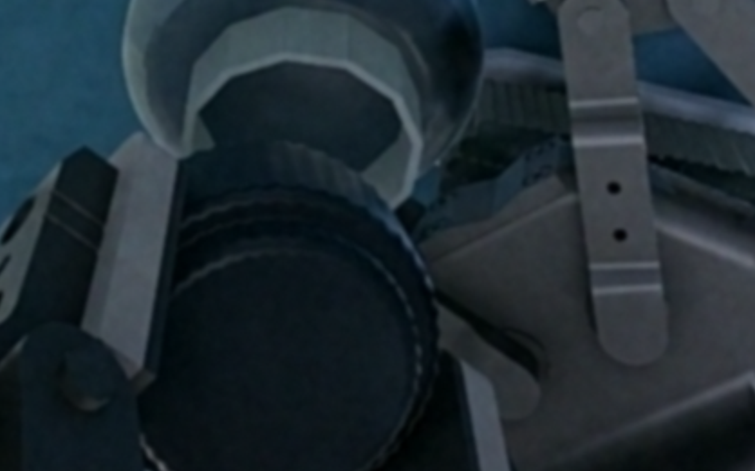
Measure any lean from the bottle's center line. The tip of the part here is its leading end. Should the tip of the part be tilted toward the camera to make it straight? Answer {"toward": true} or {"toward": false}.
{"toward": true}
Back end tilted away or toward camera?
toward
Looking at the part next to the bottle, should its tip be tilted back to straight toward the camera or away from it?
Its tip should be tilted back toward the camera.
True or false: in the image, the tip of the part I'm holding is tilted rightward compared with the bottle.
False
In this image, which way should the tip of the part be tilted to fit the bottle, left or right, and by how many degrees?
Right, 9 degrees
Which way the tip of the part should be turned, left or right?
It should be turned to the right.
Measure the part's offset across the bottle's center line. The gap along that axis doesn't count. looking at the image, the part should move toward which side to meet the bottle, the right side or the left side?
the right side
